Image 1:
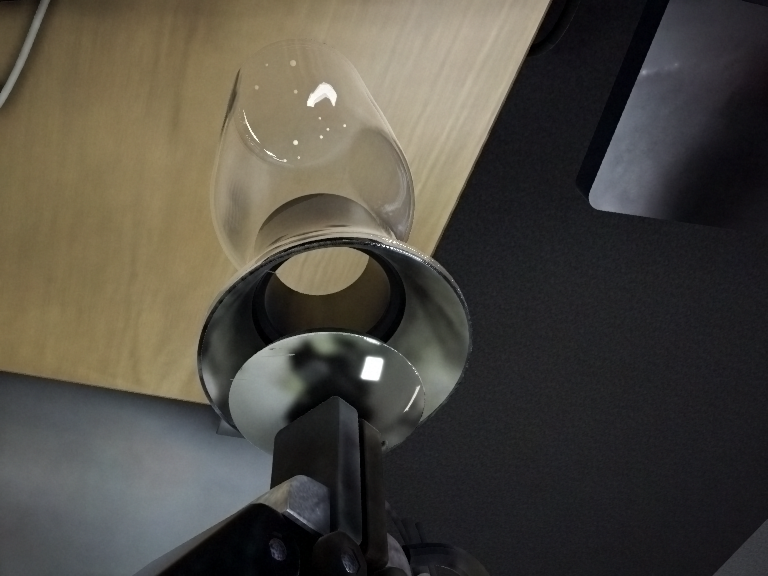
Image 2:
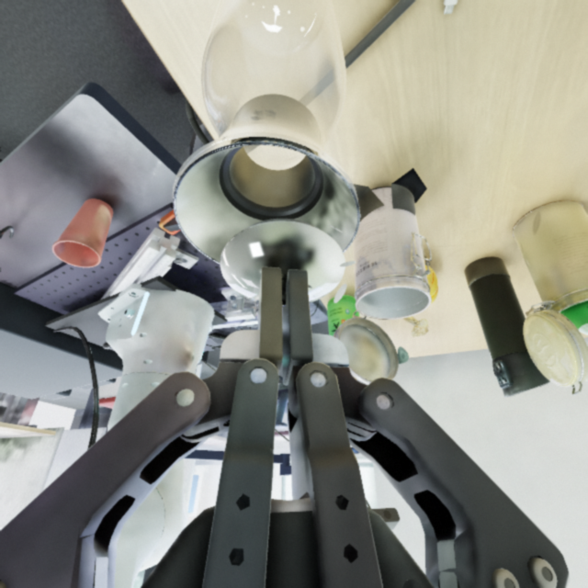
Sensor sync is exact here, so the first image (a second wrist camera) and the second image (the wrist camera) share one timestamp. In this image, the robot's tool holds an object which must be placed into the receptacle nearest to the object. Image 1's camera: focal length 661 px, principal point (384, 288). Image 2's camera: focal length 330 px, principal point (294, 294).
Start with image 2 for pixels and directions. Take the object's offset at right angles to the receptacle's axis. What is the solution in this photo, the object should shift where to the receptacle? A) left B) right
A
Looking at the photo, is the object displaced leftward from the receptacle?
No
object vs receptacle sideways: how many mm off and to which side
8.0 mm, right
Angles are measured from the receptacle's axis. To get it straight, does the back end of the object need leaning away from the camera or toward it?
Away from the camera
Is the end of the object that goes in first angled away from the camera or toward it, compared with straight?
away
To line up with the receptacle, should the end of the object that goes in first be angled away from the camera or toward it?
toward
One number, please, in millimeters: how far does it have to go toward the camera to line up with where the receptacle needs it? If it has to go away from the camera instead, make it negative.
+0.6 mm
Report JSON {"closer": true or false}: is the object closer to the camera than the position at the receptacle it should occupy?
{"closer": false}
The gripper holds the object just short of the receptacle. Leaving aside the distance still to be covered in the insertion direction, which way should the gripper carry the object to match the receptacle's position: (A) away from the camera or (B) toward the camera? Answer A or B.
B
